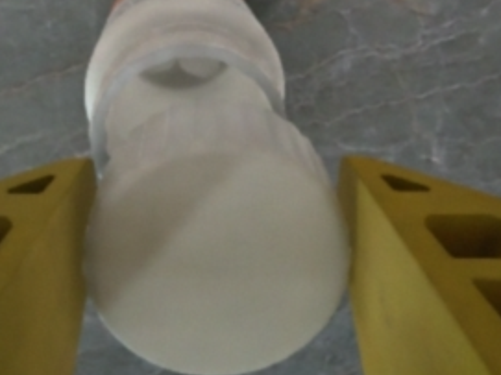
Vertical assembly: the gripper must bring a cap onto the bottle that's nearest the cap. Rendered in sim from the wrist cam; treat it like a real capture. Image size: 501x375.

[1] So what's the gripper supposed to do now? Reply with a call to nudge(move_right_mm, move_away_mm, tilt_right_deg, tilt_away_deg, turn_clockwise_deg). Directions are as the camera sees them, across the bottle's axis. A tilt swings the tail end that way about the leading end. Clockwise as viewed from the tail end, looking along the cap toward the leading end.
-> nudge(-2.9, -12.1, 3, 0, 0)

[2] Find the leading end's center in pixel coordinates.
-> (214, 207)

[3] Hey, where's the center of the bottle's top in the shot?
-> (191, 140)

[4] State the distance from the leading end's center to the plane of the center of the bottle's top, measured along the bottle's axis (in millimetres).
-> 2.7

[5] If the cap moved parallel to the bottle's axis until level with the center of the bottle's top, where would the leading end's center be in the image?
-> (213, 198)

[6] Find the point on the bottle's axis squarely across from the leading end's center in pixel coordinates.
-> (191, 147)
